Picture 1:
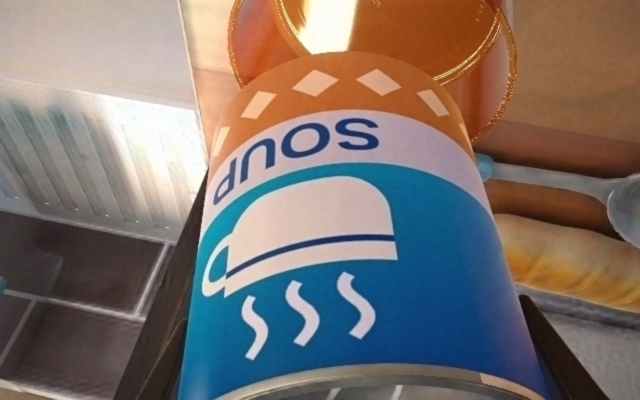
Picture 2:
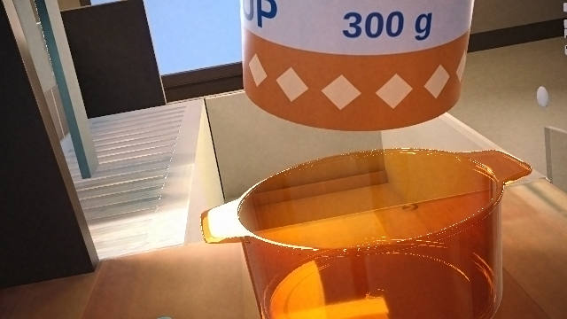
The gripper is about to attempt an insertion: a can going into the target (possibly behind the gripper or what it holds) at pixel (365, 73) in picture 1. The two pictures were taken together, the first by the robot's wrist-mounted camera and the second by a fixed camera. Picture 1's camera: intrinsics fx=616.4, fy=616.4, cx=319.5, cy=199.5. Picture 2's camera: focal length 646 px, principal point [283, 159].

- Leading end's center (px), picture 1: [339, 159]
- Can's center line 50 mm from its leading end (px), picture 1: [353, 326]
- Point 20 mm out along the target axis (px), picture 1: [353, 121]
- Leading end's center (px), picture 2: [350, 81]
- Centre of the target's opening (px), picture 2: [363, 190]
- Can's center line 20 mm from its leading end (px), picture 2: [353, 17]
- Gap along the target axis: 34.9 mm
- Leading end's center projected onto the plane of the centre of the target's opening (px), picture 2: [364, 188]
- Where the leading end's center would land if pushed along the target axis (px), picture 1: [362, 71]
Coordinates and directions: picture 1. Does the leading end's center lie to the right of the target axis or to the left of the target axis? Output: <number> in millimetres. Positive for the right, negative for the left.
-1.1
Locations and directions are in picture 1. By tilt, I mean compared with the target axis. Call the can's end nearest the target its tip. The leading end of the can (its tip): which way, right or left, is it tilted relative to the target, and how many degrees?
Left, 13°
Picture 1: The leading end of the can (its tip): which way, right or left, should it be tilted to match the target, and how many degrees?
Right, 13°
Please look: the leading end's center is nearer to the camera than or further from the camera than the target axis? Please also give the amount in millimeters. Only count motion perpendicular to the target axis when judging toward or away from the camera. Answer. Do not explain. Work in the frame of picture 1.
Nearer, 0.6 mm
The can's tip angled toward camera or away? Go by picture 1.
away
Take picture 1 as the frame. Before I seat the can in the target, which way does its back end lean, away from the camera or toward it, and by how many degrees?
Toward the camera, by 9 degrees.
